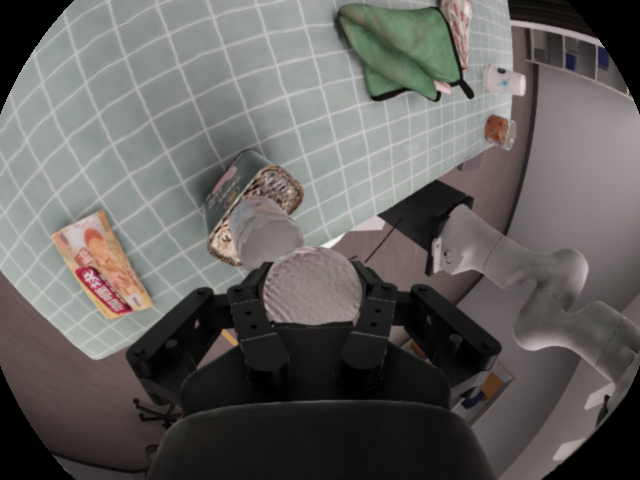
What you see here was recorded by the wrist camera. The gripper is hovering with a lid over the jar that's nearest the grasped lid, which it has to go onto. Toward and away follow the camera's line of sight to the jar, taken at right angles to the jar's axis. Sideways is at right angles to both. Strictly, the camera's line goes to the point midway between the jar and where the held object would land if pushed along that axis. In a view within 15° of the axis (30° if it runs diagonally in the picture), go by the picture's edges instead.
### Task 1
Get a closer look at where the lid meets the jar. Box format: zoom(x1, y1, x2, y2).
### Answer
zoom(200, 190, 390, 380)
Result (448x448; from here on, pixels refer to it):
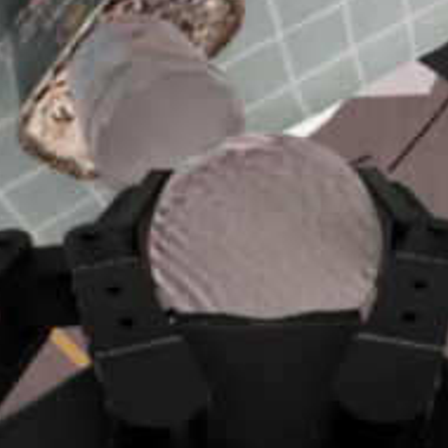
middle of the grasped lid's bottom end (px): [264, 234]
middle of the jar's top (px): [172, 142]
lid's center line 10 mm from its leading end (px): [265, 257]
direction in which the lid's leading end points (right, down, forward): [-0.04, -0.33, 0.94]
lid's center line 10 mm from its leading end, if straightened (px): [284, 262]
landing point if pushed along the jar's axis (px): [195, 136]

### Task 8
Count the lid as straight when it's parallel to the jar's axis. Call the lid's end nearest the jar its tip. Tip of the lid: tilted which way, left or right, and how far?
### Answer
18° to the right

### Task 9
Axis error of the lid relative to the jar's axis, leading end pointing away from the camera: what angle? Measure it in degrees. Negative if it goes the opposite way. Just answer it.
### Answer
+26

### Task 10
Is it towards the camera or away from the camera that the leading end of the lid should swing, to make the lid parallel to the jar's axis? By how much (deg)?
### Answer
26 degrees towards

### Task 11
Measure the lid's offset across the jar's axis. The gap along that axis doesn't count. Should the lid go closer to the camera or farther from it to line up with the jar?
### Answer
Closer

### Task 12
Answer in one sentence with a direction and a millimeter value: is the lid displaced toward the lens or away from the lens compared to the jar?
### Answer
It is displaced 2.8 mm away from the lens.

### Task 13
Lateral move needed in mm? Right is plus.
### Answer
-6.8 mm

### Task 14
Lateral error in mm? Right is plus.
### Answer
6.8 mm
